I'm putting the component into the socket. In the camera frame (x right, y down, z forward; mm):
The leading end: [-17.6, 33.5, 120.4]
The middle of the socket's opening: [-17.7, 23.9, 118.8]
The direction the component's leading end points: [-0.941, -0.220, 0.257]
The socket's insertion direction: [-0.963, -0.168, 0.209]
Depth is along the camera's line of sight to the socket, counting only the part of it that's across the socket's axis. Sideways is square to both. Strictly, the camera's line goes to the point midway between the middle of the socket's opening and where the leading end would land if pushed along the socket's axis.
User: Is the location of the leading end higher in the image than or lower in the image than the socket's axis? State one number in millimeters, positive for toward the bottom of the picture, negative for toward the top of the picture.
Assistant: 8.6

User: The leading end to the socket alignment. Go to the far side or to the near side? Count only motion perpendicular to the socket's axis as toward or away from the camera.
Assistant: Near side

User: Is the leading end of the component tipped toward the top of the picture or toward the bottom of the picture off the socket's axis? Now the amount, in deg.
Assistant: 4 degrees up

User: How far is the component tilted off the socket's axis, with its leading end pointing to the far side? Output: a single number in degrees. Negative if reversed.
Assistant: 2
